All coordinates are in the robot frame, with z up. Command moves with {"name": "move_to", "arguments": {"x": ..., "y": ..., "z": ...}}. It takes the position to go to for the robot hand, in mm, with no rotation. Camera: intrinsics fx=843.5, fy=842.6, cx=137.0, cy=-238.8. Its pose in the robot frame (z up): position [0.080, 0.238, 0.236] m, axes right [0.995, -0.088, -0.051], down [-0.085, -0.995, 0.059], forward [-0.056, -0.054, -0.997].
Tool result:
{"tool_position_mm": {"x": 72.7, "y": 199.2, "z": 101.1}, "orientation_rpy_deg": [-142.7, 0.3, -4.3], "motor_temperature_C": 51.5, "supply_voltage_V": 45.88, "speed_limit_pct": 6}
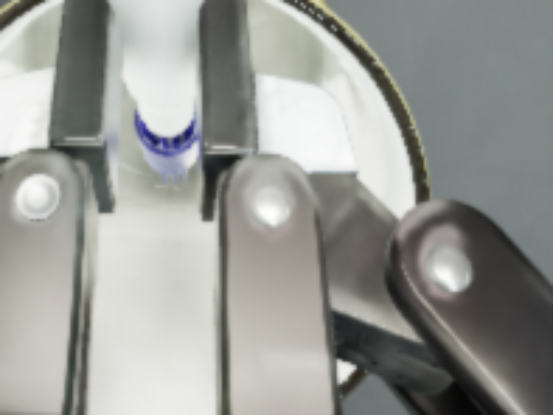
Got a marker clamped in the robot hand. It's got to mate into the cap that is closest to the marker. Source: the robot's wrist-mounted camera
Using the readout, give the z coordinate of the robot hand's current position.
101.1 mm
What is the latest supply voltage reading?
45.88 V
